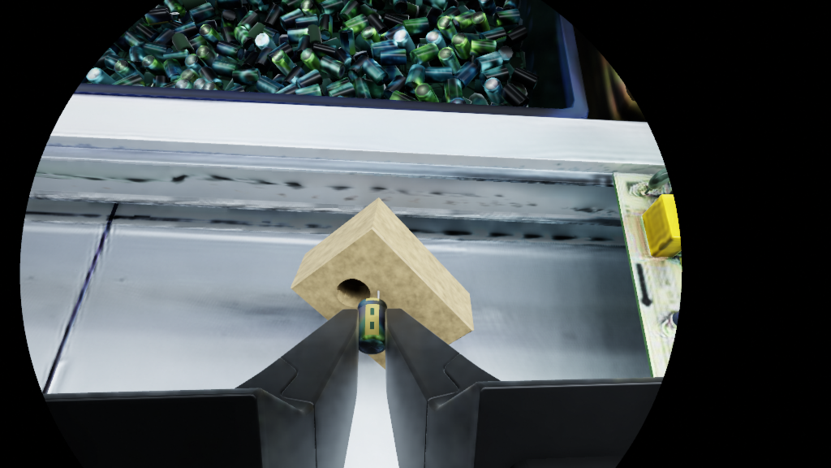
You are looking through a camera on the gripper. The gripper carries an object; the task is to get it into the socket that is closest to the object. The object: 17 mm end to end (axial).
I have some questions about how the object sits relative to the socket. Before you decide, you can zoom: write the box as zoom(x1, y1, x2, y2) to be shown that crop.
zoom(300, 220, 440, 360)
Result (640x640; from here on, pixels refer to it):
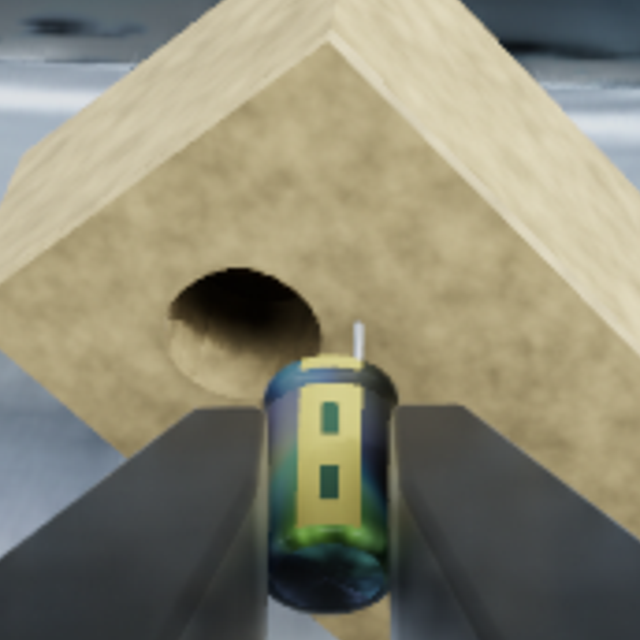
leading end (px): x=332, y=343
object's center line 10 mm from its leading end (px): x=330, y=472
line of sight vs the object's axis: 48.9°
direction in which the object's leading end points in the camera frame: [-0.06, -0.66, 0.75]
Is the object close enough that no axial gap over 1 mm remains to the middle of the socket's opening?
yes
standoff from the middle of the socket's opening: 0.5 mm
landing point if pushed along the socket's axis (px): x=333, y=339
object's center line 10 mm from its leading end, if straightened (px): x=314, y=448
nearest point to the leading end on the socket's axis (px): x=241, y=339
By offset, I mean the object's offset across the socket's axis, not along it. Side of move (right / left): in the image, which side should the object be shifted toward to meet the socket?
Left
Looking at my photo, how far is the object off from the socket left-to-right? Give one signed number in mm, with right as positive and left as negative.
+5.6 mm
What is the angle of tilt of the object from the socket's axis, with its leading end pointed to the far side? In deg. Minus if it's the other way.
-10.5
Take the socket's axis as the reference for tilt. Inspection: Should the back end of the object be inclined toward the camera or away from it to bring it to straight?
The back end should be inclined 10.5° toward the camera.
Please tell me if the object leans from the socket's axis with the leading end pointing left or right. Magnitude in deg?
7.0° left
